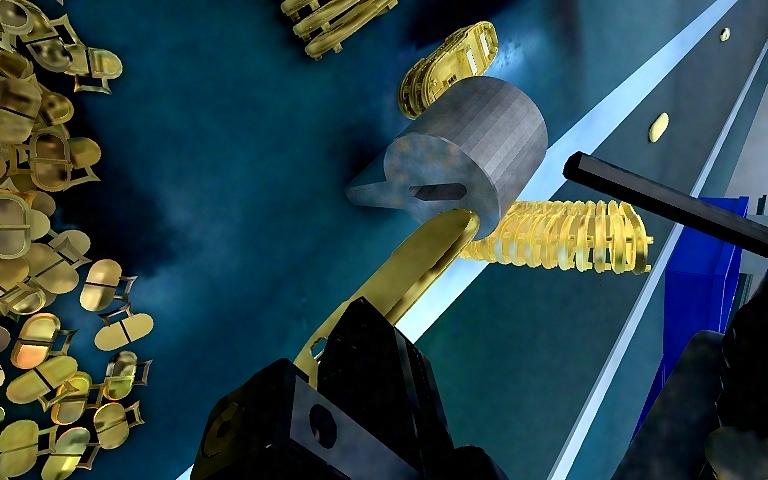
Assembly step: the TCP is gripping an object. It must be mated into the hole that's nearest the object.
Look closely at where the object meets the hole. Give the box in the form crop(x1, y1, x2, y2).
crop(150, 60, 570, 480)
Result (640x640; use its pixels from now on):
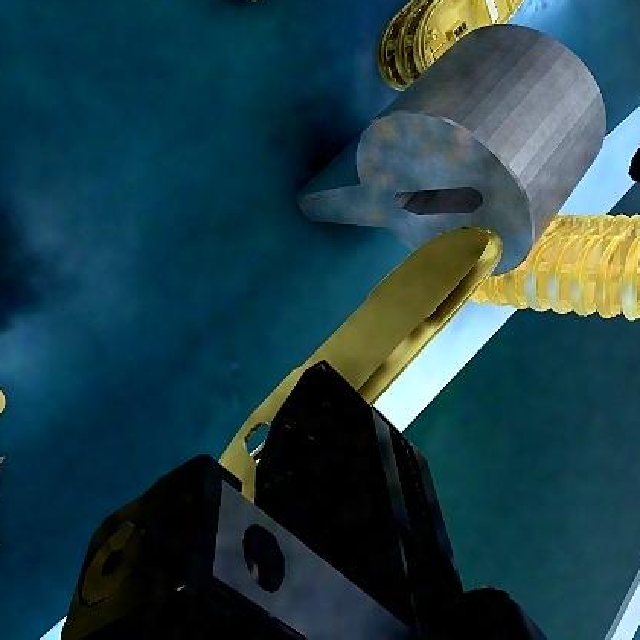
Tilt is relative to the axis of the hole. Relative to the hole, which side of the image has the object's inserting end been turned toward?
Right
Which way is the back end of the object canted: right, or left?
It's canted left.
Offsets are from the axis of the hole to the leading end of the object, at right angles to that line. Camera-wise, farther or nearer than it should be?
Nearer
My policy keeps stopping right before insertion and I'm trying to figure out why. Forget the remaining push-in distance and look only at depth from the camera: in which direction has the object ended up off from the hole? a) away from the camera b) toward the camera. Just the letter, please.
b
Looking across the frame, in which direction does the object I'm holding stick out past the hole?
To the right.
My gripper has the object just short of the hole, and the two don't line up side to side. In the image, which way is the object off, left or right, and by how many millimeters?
Right, 15.4 mm
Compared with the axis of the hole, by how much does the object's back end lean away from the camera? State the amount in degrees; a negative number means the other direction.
+11
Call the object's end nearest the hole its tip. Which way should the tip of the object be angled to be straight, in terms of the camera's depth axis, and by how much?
Away from the camera, 11°
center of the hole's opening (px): (437, 202)
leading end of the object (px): (482, 230)
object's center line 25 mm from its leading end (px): (425, 291)
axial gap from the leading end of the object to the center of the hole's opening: 2.8 mm
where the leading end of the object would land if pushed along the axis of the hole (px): (486, 224)
